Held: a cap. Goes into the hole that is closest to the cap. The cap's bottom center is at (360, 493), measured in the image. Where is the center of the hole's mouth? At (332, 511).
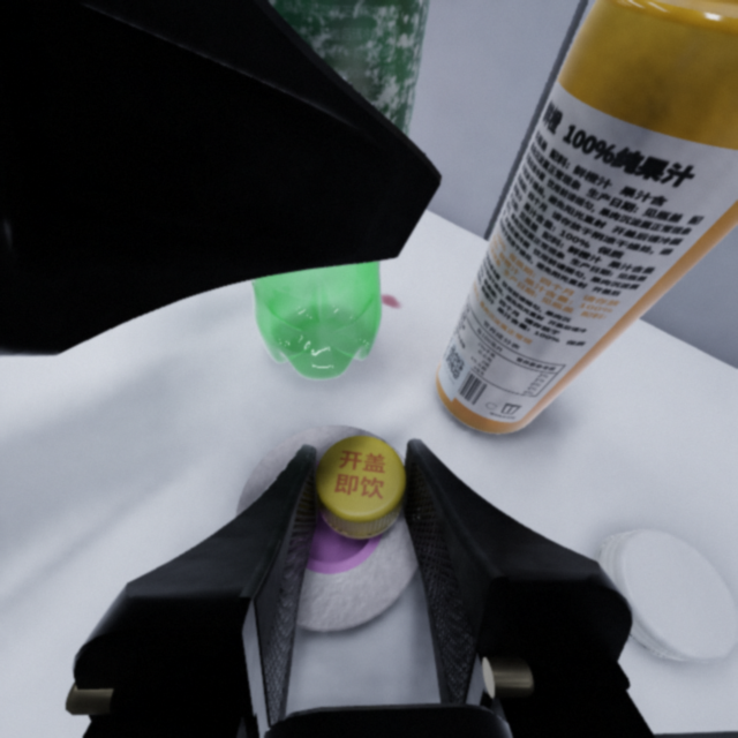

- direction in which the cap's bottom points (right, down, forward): [-0.04, 0.67, 0.74]
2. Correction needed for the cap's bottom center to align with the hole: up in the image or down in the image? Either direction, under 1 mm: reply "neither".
down
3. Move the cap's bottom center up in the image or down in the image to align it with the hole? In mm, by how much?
5.1 mm down
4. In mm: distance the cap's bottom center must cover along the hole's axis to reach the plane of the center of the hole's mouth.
Hard to tell when looking along the axis: about 1 to 15 mm. A side view would help.
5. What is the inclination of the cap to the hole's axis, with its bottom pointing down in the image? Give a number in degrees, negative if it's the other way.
7
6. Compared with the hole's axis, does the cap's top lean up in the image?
yes
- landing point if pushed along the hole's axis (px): (359, 497)
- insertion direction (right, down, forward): [-0.07, 0.57, 0.82]
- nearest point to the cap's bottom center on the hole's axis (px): (332, 508)
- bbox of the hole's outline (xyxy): [287, 466, 377, 562]
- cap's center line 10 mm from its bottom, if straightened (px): (361, 485)
